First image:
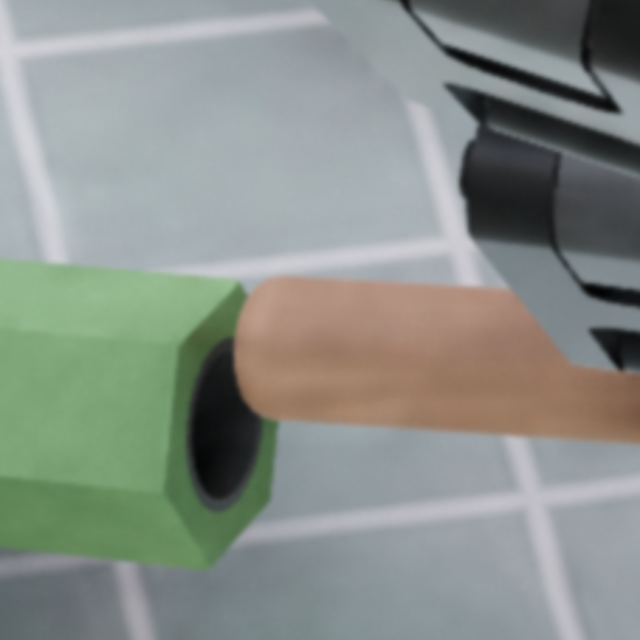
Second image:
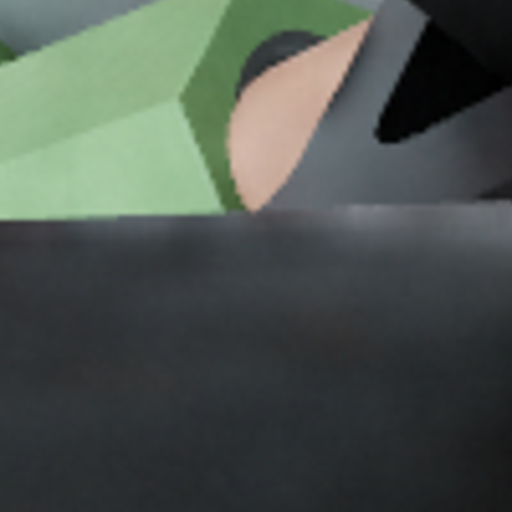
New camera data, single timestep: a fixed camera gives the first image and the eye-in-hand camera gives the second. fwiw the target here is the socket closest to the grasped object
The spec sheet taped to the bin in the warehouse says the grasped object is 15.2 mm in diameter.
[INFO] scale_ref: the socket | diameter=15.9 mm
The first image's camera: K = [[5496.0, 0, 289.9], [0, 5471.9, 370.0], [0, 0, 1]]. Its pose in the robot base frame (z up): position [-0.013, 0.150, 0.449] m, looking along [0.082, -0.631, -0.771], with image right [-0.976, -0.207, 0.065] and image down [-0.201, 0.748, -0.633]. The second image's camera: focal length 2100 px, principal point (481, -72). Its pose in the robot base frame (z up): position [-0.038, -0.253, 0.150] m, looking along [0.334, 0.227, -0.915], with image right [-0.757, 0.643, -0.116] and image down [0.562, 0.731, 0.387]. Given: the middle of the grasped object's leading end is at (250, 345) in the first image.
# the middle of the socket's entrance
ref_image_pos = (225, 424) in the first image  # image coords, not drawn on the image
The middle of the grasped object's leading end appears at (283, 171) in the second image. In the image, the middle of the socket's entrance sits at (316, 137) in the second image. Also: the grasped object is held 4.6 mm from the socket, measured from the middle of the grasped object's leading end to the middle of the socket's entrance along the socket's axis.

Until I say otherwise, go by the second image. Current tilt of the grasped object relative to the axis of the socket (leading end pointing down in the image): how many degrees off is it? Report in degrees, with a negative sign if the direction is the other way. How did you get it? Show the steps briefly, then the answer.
Leading end at (283, 171)
10 mm back along its center line: (374, 129)
If it were straight, that would be at (377, 141)
The difference has a component of 12.5 px up in the image
At about 13.34 px/mm, that's 12.5 / 13.34 = 0.9 mm
Its tail end leans asin(0.9 / 10) = 5° that way, so its leading end points down in the image
So: +5
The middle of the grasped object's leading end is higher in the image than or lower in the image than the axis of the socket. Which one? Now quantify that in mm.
Lower, 1.8 mm
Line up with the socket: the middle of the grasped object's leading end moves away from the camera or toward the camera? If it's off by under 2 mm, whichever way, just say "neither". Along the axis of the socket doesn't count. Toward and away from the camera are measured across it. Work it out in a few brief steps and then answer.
The second image: leading end at (283, 171), socket at (316, 137)
The first image: leading end at (250, 345), socket at (225, 424)
Let g be the gap along the axis, d the offset away from the second image's camera, and s the offset downward in the second image
s ≈ 1.8 mm
In the second image it looks -3.2 mm out along the axis: 0.75 g + 0.66 d = -3.2
In the first image it looks -8.5 mm across the axis (down is positive): 0.92 d + 0.4 s = -8.5
Solving: g = 4.6 mm, d = -10.0 mm
So: Away
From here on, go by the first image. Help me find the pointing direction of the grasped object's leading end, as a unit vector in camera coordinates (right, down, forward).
[-0.94, -0.06, 0.33]
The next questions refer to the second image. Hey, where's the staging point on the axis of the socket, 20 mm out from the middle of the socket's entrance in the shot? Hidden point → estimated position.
(499, 76)
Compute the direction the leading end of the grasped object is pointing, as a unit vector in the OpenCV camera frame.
[-0.73, 0.38, 0.56]
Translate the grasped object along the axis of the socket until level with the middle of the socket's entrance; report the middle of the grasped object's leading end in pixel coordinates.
(242, 185)
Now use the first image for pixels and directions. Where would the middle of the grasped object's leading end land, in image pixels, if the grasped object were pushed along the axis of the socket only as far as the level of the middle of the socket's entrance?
(210, 342)
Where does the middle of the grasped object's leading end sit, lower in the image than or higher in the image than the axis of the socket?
Higher
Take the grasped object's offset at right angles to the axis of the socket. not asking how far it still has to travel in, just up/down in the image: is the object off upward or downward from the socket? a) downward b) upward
b
